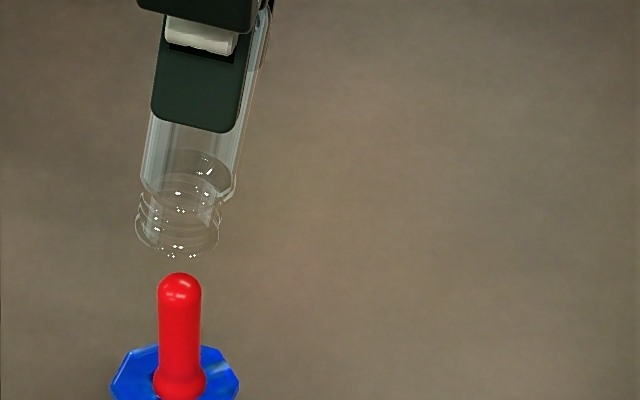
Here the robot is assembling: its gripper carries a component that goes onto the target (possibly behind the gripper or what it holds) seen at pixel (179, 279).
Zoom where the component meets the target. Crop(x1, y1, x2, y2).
crop(40, 100, 330, 390)
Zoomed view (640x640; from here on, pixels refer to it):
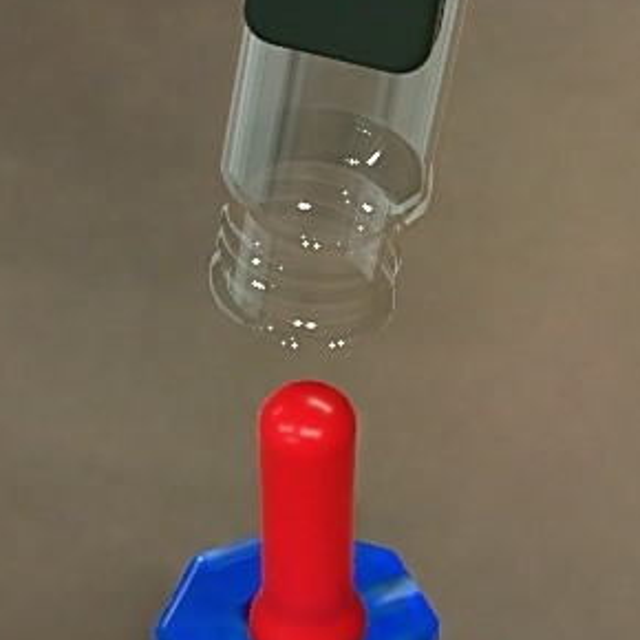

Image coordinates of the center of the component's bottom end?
(300, 295)

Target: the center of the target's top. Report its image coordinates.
(307, 396)

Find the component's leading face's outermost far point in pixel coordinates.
(299, 238)

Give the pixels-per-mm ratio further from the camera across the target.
5.5

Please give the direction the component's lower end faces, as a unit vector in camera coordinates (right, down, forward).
[-0.19, 0.79, 0.58]

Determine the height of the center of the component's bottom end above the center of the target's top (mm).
24.6

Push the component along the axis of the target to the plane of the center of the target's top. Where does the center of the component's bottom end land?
(301, 437)

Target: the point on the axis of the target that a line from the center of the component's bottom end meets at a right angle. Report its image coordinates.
(306, 255)

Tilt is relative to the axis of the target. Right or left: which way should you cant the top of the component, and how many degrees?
Left, 9 degrees

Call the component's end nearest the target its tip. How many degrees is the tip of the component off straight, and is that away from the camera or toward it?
5°, toward the camera

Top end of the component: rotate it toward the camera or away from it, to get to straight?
Toward

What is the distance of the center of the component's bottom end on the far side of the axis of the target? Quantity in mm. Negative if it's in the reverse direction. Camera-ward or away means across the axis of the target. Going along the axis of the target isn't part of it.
-7.4

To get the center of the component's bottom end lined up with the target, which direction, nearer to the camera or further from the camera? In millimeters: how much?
7.4 mm further

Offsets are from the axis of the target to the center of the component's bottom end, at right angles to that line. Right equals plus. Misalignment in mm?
-0.8 mm

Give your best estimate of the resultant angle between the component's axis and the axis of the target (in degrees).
10
